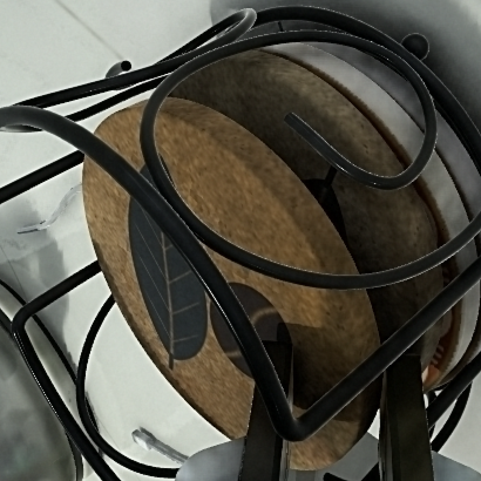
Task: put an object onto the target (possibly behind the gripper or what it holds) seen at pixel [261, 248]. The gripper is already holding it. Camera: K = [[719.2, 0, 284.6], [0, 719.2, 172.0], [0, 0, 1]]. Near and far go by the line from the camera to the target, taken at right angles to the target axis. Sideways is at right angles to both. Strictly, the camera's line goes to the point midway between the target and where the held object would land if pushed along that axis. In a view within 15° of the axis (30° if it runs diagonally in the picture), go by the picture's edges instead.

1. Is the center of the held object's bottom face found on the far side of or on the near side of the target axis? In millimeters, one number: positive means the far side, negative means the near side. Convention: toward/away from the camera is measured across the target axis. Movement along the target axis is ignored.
6
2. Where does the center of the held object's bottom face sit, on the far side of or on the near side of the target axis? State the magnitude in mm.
Far side, 6 mm
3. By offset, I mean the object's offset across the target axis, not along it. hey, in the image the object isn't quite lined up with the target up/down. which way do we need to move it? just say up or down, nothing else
up
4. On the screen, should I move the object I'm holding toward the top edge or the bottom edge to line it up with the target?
top
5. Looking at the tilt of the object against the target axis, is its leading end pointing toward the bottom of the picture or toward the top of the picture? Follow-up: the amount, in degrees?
Up, 1°
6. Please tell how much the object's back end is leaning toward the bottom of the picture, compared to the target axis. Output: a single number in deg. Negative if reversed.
1
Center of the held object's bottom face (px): (225, 282)
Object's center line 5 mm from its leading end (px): (210, 292)
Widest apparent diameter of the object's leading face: 402 px
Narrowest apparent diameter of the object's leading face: 203 px
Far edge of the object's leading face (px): (157, 325)
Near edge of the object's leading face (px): (329, 214)
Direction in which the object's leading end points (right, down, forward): [0.68, -0.40, 0.62]
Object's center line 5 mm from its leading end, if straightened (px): (210, 291)
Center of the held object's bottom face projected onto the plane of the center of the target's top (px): (255, 261)
